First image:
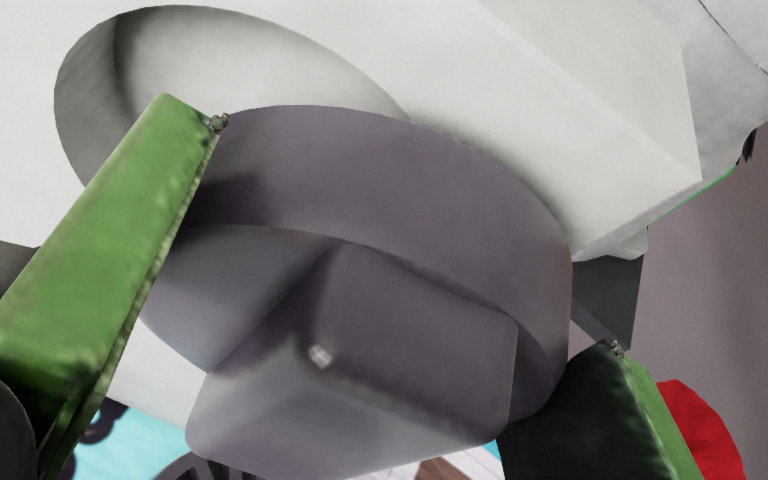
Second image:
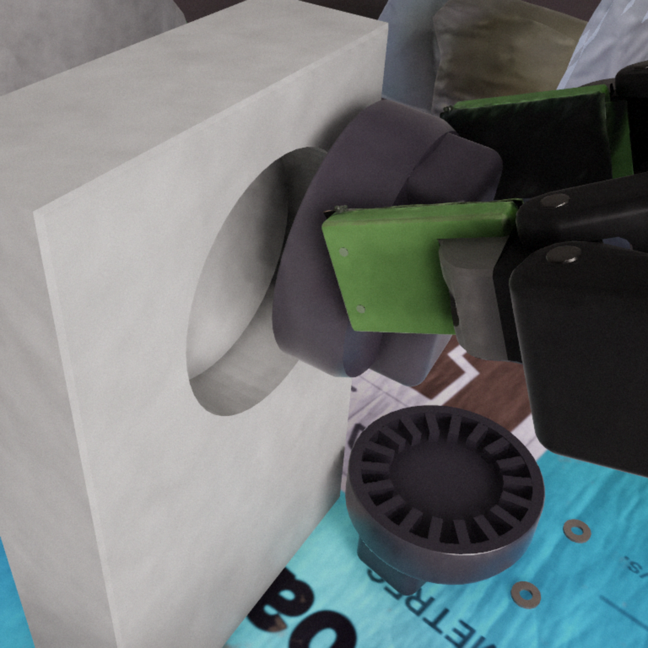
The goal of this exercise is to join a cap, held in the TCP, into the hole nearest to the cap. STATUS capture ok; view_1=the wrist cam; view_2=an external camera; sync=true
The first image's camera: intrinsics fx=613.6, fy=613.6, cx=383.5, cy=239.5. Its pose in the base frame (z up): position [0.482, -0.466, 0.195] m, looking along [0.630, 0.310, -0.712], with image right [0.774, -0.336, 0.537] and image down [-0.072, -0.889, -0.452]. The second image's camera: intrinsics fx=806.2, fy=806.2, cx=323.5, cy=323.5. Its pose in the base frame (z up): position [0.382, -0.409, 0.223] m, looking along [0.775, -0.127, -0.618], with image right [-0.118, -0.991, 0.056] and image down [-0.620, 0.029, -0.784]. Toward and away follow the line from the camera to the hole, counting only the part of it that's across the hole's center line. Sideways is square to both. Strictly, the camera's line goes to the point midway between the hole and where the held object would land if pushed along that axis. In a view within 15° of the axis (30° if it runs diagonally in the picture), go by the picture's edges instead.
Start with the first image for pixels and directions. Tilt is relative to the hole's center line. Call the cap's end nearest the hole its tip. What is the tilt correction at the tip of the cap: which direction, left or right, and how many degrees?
Right, 2°

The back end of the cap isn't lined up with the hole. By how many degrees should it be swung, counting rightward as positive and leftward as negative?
-2°

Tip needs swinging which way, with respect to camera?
Away from the camera.

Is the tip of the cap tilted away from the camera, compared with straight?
No

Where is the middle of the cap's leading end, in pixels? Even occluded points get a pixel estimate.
(361, 256)

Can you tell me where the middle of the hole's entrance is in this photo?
(250, 193)

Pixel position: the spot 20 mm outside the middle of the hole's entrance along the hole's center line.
(199, 295)

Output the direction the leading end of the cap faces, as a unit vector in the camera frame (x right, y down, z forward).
[0.22, -0.81, 0.55]

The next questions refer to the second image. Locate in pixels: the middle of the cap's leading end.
(341, 231)

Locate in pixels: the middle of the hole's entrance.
(276, 286)

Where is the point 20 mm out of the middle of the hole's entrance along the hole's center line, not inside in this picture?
(354, 318)

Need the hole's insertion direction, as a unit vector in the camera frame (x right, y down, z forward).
[-0.85, -0.36, 0.38]

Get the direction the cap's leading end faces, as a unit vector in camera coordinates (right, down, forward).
[-0.87, -0.40, 0.28]

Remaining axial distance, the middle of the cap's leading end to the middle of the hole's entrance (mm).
5 mm

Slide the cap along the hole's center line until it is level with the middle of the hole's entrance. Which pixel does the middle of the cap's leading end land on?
(321, 223)

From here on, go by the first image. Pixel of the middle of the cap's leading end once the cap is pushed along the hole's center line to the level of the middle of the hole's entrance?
(369, 229)

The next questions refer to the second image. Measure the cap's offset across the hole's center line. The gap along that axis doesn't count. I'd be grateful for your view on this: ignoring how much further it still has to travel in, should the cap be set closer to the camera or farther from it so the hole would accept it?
closer

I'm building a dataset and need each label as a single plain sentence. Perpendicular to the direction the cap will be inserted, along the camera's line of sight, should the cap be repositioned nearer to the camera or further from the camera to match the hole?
It should be repositioned nearer to the camera.
